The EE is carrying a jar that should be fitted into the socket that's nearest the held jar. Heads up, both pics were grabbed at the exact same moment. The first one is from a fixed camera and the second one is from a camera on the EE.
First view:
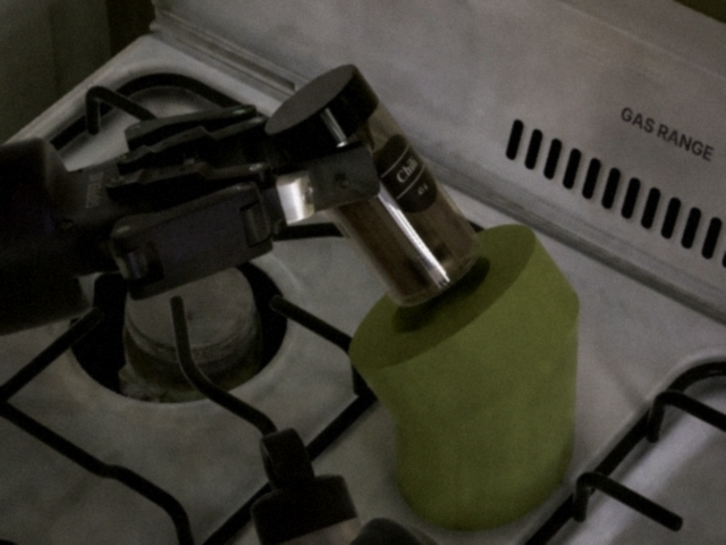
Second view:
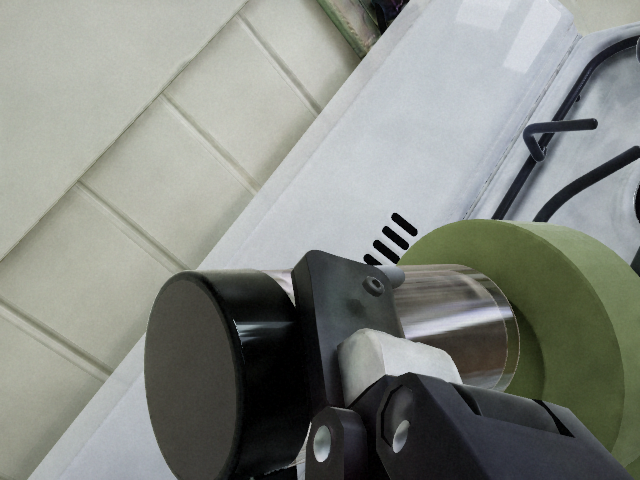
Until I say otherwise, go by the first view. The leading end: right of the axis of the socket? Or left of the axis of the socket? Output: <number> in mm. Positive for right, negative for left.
+4.6

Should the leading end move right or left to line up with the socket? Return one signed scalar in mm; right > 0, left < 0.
-4.6

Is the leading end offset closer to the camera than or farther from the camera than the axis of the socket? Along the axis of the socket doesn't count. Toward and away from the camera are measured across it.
Closer

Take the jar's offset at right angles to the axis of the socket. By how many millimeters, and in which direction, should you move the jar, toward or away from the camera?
8.9 mm away from the camera
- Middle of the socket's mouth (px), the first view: (440, 294)
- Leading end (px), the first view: (439, 274)
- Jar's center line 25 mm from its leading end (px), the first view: (404, 226)
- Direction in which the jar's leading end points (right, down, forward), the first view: [0.57, 0.76, 0.32]
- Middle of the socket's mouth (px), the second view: (473, 360)
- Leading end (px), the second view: (458, 334)
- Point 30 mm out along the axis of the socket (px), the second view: (411, 374)
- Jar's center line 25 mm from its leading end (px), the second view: (404, 343)
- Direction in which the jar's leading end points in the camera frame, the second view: [0.77, 0.01, 0.64]
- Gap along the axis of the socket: 10.5 mm
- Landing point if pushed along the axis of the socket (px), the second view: (479, 331)
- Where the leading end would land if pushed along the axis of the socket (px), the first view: (453, 293)

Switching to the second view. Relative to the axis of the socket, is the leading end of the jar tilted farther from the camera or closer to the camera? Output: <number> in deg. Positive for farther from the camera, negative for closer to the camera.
0

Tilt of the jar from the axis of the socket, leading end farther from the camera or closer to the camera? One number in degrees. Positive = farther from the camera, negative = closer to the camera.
0
